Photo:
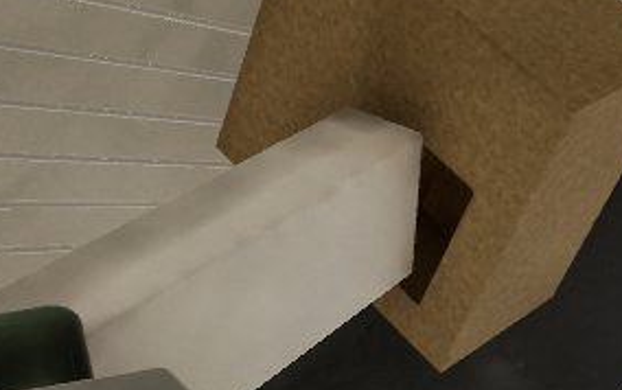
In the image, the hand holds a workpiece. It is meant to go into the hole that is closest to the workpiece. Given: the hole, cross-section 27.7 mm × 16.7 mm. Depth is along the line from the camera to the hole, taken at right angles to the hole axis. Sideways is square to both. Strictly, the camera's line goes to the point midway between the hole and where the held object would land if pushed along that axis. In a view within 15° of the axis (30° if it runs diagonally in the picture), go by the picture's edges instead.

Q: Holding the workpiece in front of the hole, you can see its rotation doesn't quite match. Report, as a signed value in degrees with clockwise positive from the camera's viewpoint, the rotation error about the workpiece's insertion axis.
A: -20 degrees
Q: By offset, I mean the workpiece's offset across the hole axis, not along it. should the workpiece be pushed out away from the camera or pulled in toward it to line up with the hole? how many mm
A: pulled in toward the camera, 2 mm
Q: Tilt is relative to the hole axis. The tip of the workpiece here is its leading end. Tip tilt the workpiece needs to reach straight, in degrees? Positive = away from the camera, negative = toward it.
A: -5°
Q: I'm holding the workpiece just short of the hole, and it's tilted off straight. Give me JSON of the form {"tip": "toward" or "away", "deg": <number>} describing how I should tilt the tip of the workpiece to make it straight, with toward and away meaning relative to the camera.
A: {"tip": "toward", "deg": 5}
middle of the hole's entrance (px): [410, 217]
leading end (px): [381, 189]
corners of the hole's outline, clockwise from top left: [402, 125], [474, 191], [418, 306], [353, 241]
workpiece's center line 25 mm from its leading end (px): [283, 250]
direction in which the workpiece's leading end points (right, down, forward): [0.52, -0.27, 0.81]
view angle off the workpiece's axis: 43°
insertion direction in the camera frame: [0.62, -0.24, 0.74]
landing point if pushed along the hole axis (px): [387, 186]
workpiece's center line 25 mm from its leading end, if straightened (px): [269, 244]
